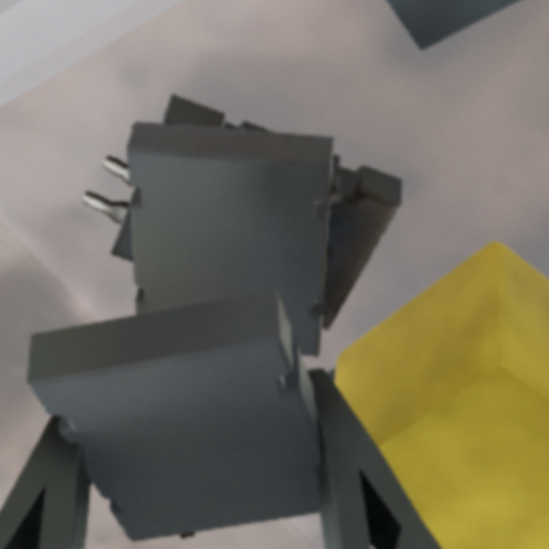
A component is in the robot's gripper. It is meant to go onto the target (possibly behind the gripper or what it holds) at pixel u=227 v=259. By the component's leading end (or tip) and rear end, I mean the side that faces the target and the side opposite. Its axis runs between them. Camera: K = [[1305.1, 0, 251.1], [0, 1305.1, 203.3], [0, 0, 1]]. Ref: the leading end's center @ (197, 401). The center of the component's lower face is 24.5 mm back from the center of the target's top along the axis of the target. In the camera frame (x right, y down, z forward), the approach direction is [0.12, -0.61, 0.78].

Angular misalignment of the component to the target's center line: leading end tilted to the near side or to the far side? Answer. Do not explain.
near side
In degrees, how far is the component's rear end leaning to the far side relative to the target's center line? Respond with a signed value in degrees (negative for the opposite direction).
8
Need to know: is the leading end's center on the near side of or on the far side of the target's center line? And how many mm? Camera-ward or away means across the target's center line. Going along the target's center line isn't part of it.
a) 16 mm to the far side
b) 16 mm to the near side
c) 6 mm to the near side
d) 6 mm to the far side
c
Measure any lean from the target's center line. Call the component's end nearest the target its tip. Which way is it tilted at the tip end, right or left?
left
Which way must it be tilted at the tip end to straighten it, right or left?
right
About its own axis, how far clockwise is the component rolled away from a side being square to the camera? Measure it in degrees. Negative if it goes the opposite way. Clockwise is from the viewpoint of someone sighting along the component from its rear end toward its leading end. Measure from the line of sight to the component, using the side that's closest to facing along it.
-15
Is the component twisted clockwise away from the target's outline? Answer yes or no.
No
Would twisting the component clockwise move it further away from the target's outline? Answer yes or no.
No
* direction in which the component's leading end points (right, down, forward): [-0.04, -0.73, 0.68]
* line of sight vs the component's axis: 56°
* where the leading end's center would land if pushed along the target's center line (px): (234, 218)
